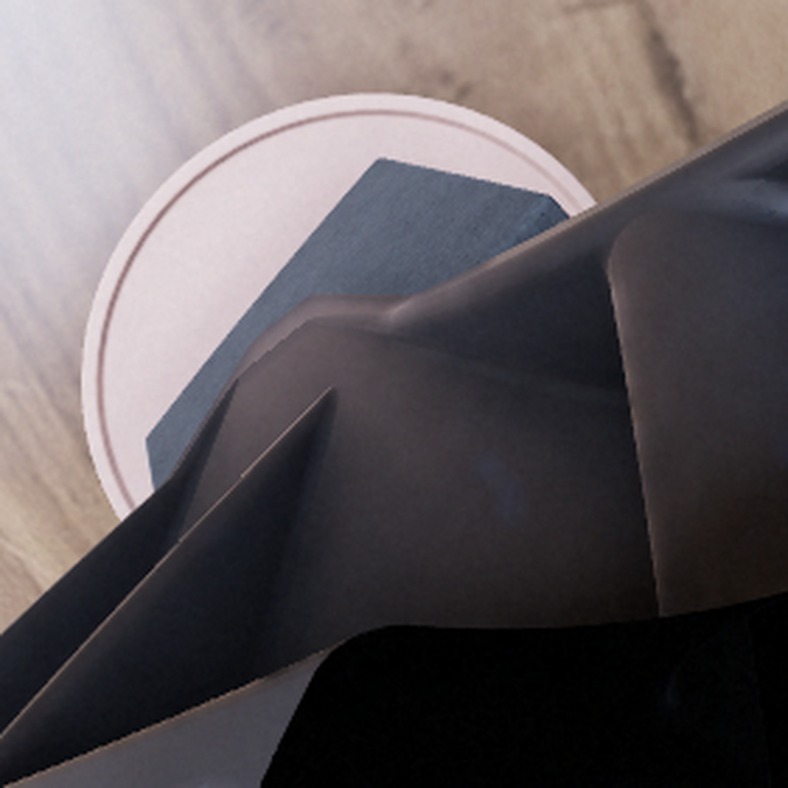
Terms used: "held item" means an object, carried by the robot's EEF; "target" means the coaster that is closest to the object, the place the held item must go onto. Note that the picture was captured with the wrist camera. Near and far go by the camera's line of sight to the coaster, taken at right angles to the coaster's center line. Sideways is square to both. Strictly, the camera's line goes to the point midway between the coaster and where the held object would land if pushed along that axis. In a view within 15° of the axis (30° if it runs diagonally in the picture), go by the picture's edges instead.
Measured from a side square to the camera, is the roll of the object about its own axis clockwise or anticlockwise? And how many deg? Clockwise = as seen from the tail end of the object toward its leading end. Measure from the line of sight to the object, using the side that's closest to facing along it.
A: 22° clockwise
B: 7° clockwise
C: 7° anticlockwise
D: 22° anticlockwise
C

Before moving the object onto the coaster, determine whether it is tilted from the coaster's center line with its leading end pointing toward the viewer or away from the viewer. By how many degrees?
toward, 6°

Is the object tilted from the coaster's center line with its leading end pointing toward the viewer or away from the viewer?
toward

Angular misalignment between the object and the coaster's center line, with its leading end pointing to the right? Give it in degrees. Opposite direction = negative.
-6

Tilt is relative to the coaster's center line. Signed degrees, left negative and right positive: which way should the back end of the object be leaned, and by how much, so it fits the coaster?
-6°

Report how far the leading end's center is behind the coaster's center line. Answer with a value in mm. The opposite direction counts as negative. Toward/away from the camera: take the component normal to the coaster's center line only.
-1

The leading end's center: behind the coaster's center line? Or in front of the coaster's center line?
in front
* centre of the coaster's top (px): (376, 392)
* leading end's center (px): (384, 399)
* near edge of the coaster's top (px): (236, 147)
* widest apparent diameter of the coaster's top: 538 px
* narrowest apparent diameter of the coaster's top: 509 px
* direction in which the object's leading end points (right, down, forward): [-0.38, -0.32, 0.87]
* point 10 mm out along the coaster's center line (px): (387, 410)
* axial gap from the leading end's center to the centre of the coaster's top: 7 mm
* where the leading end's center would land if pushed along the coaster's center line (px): (376, 386)
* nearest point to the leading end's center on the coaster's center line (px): (384, 405)
